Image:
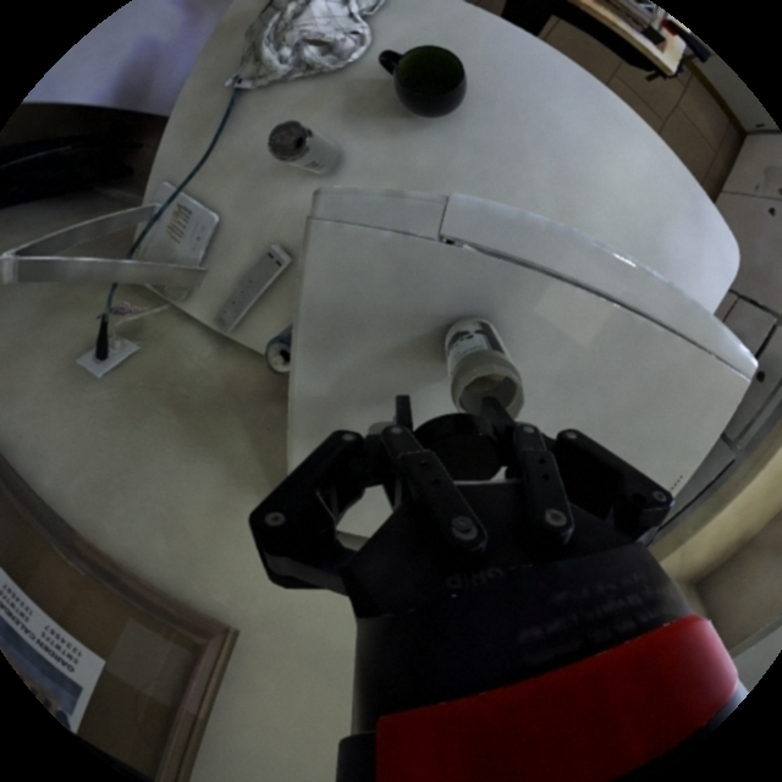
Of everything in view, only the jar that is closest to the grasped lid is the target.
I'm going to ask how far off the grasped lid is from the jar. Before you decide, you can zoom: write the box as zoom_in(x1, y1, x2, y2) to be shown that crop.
zoom_in(350, 280, 580, 510)
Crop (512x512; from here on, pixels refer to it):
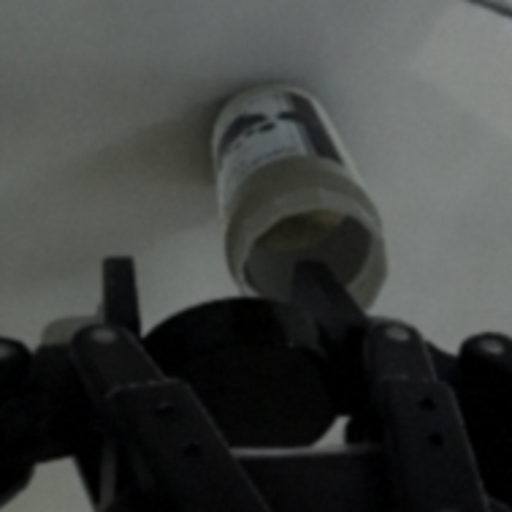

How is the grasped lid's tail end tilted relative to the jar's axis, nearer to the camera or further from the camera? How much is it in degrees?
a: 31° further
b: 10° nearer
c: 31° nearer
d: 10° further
d

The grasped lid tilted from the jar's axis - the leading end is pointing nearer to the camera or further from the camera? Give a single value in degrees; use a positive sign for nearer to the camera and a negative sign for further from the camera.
10

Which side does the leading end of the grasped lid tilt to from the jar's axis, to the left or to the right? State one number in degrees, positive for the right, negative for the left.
-3

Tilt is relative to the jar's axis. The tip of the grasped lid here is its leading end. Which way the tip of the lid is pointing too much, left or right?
It points too much to the left.
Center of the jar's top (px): (313, 274)
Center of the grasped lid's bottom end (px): (230, 373)
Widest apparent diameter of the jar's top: 154 px
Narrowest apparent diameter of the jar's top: 128 px
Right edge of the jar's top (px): (388, 258)
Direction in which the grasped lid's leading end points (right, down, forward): [0.01, -0.63, 0.78]
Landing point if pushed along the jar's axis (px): (223, 289)
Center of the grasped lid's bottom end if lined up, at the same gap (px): (335, 355)
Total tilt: 10°
